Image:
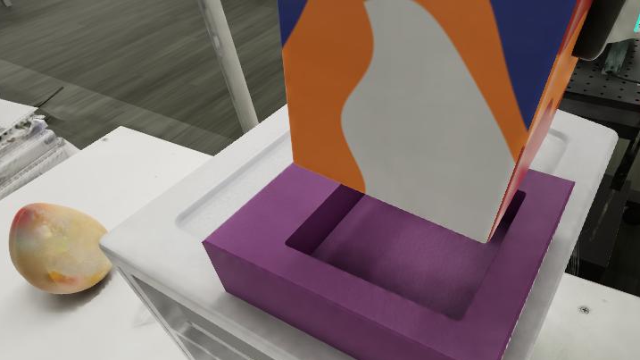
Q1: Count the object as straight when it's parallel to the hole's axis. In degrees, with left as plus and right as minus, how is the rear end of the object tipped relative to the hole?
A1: -5°

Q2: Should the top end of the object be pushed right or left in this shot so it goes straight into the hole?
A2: Left.

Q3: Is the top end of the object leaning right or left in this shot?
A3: Right.

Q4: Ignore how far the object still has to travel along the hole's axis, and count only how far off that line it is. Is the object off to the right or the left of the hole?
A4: It's off to the right.

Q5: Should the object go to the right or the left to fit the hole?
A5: It should go to the left.

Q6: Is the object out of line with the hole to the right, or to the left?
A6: right
